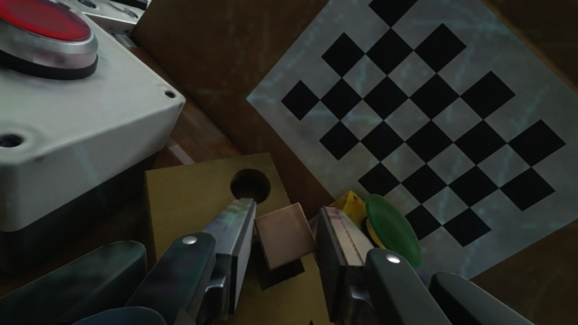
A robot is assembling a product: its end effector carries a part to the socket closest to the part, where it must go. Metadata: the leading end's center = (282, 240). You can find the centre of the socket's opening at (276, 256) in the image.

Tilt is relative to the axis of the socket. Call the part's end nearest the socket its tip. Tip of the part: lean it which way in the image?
Left
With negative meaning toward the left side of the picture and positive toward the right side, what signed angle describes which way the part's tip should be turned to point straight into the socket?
-13.1°
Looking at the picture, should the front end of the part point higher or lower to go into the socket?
lower
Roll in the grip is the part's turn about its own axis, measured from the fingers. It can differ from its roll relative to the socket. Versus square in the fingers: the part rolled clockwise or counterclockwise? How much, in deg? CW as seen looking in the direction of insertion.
Counterclockwise, 26.1 deg
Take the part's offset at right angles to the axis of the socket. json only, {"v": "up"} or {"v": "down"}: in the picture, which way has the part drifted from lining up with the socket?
{"v": "up"}
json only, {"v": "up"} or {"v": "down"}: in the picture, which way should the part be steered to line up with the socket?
{"v": "down"}
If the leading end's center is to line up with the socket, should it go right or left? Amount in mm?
Left, 1.8 mm
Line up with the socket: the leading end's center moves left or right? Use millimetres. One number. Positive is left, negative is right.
1.8
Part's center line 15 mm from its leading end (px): (284, 235)
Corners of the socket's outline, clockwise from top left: (246, 241), (287, 227), (305, 271), (261, 292)
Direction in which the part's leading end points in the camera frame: [-0.09, 0.45, 0.89]
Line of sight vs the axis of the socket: 18.9 deg
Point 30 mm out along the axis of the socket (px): (299, 238)
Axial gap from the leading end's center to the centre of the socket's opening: 3.9 mm
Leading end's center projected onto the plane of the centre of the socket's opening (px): (280, 242)
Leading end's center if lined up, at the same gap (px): (278, 254)
